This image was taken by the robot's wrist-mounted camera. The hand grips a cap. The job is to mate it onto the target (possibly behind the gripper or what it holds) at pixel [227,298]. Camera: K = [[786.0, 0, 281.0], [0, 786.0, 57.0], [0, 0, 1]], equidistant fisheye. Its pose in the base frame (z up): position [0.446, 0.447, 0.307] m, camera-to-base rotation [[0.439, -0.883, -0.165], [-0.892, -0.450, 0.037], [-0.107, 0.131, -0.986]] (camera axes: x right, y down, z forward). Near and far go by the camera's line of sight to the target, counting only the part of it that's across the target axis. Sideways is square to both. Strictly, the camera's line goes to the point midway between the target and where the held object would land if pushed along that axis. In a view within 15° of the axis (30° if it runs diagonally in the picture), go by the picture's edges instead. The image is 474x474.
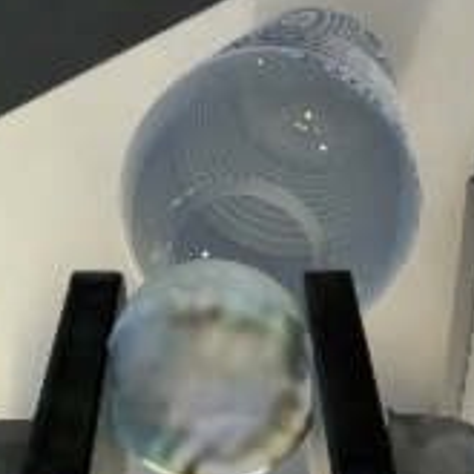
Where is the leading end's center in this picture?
x=211, y=354

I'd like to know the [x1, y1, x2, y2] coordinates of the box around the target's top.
[149, 224, 307, 366]

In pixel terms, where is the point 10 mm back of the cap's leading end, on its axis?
x=210, y=382

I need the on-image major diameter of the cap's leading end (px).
199 px

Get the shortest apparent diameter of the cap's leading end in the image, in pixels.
181 px

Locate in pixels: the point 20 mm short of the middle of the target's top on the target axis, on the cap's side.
x=200, y=362

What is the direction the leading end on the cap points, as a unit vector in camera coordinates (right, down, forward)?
[-0.07, 0.02, 1.00]

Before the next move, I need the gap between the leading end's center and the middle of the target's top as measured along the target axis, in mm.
13.4 mm

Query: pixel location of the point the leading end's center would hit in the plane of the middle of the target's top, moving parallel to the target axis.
x=228, y=312

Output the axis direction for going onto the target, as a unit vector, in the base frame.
[0.00, 0.00, -1.00]

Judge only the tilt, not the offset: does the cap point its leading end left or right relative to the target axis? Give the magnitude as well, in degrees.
left, 6°

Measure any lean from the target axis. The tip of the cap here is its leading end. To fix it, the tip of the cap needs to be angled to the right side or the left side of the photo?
It needs to be angled to the right side.

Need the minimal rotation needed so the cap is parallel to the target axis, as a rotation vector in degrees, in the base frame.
[-5, -12, 0]

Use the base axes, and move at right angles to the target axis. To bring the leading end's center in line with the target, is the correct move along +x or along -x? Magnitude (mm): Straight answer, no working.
+x, 2.0 mm

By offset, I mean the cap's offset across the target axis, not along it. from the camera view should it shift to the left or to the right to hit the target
to the left

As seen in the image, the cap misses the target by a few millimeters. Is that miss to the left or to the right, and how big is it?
To the right, 0.9 mm

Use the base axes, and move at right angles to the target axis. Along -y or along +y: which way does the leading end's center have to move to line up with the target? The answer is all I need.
+y

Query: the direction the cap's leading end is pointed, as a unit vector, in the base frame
[-0.21, 0.09, -0.97]

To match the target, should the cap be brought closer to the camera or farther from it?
Closer

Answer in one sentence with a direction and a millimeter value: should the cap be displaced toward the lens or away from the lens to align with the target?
It should be displaced 2.1 mm toward the lens.

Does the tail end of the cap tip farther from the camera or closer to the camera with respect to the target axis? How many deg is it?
closer, 12°

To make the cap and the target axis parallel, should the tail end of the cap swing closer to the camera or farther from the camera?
farther
